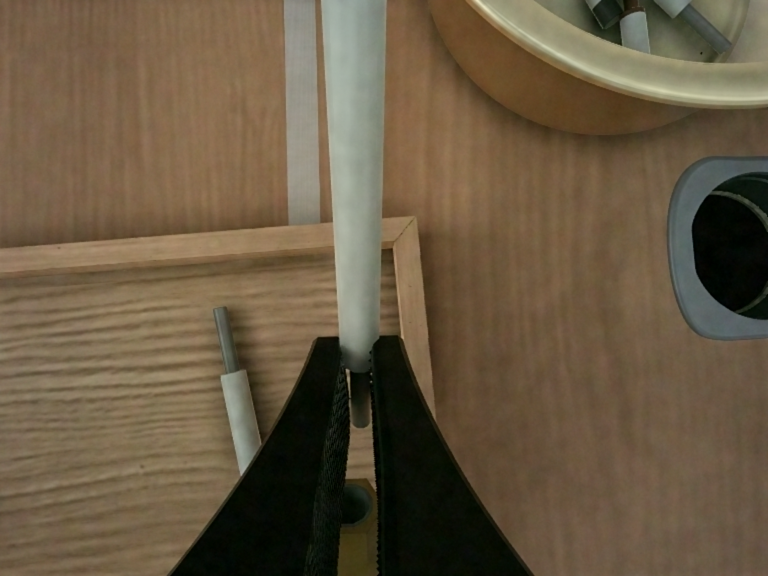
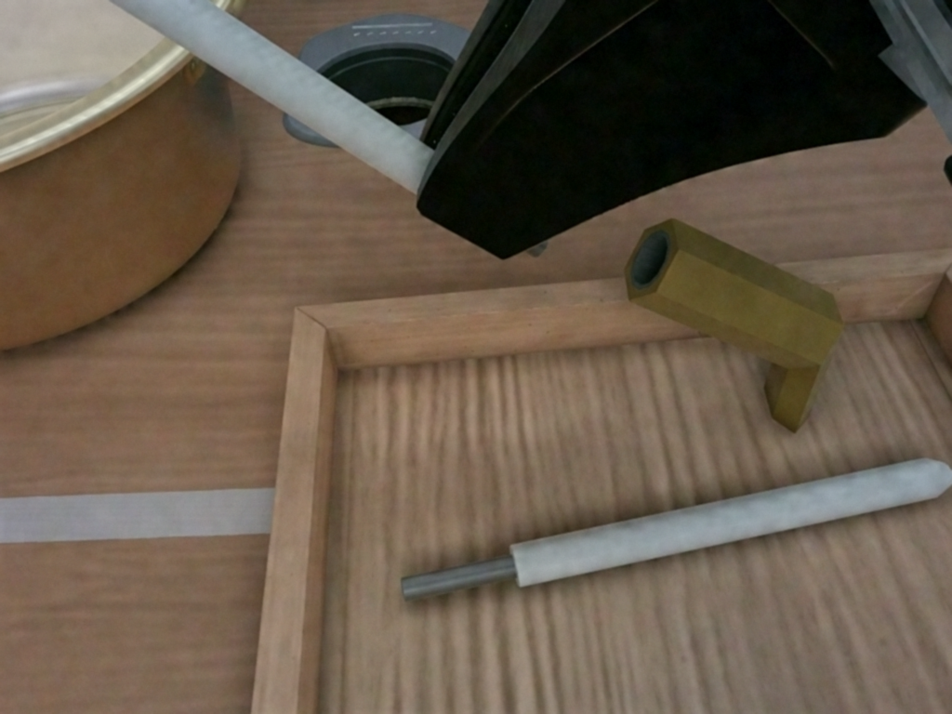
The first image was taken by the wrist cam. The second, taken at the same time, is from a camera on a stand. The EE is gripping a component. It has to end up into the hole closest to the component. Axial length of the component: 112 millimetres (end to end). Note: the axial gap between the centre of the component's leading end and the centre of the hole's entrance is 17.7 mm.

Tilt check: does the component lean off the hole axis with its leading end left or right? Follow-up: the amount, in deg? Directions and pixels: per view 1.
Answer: left, 1°

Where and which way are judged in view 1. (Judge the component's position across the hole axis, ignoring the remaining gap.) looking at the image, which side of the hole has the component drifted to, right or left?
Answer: right

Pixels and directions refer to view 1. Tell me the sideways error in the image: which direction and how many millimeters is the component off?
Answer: Right, 4.1 mm

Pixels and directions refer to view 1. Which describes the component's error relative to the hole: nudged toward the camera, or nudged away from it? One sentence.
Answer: It's nudged away from the camera.

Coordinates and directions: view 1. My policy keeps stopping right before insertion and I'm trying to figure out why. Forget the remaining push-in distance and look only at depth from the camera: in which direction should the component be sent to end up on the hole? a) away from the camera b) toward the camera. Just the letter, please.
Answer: b

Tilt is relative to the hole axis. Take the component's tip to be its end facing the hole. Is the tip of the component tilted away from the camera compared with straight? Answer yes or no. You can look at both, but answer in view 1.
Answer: yes

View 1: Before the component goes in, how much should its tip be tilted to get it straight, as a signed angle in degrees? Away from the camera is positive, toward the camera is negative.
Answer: -10°
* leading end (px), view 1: (360,420)
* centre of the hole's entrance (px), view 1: (348,504)
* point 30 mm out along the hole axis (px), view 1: (342,413)
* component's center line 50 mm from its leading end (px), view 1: (358,249)
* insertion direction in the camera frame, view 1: [0.01, 0.87, 0.49]
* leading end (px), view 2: (540,247)
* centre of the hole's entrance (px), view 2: (650,259)
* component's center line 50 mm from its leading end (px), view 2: (311,99)
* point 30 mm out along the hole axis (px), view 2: (512,197)
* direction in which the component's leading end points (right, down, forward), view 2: [0.78, 0.43, 0.45]
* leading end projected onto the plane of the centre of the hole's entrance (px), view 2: (616,280)
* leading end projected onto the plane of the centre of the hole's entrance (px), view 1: (363,470)

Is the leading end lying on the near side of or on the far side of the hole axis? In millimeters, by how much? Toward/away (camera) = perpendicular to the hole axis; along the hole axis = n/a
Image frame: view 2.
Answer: far side, 8.5 mm
